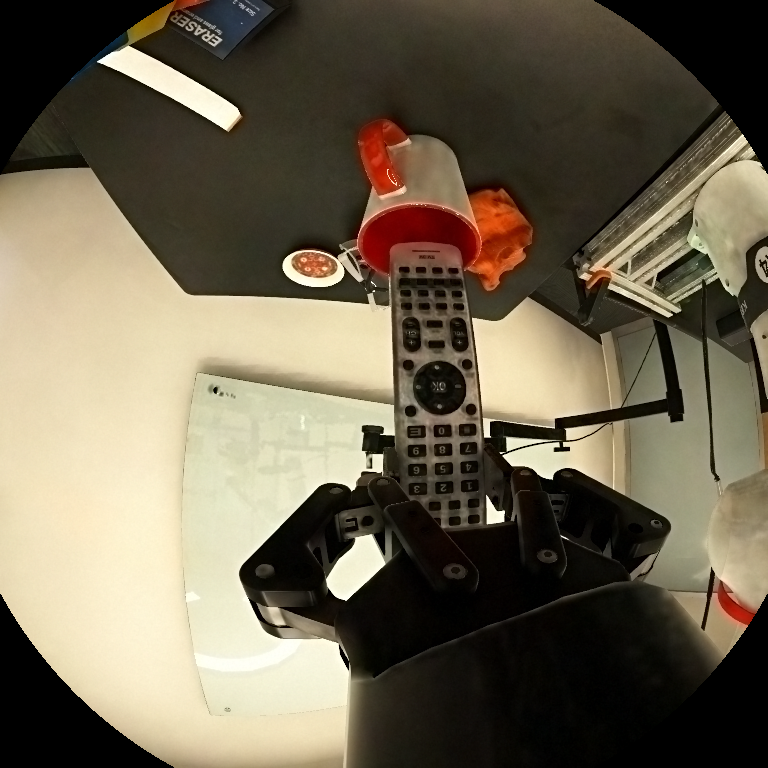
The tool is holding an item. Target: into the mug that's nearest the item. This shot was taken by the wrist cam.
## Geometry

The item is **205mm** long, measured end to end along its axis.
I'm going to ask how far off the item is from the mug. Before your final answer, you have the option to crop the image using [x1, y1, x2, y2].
[160, 90, 610, 540]
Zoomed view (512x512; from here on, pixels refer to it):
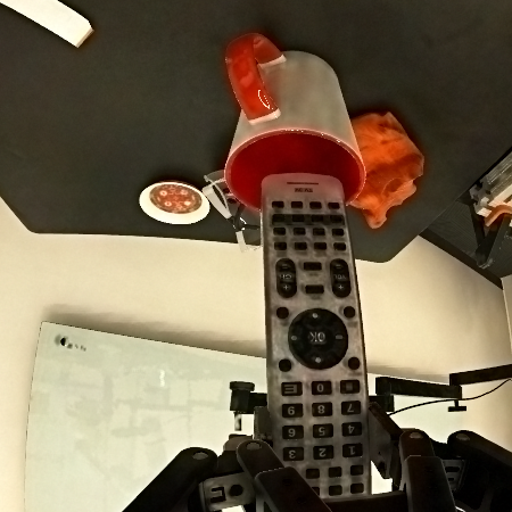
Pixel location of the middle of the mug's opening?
(295, 181)
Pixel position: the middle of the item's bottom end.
(299, 178)
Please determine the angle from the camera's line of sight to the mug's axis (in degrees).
50
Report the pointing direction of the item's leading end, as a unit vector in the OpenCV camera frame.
[-0.02, -0.97, 0.25]
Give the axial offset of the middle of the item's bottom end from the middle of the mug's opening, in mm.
6
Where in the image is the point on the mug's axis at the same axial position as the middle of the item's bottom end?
(295, 187)
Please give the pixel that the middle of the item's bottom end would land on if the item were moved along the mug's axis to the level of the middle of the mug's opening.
(299, 172)
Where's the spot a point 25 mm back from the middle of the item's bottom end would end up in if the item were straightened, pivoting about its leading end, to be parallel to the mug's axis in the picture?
(299, 211)
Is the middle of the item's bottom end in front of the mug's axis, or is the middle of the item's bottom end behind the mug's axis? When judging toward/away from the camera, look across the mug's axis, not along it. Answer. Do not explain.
In front
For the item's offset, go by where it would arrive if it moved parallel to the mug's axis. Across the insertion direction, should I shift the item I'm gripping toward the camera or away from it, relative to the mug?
I should shift it away from the camera.
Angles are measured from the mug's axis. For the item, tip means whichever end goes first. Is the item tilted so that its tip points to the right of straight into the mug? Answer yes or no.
no
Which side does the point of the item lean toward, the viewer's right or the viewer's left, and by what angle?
The viewer's left, 4°
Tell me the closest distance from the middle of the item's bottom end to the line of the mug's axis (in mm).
9
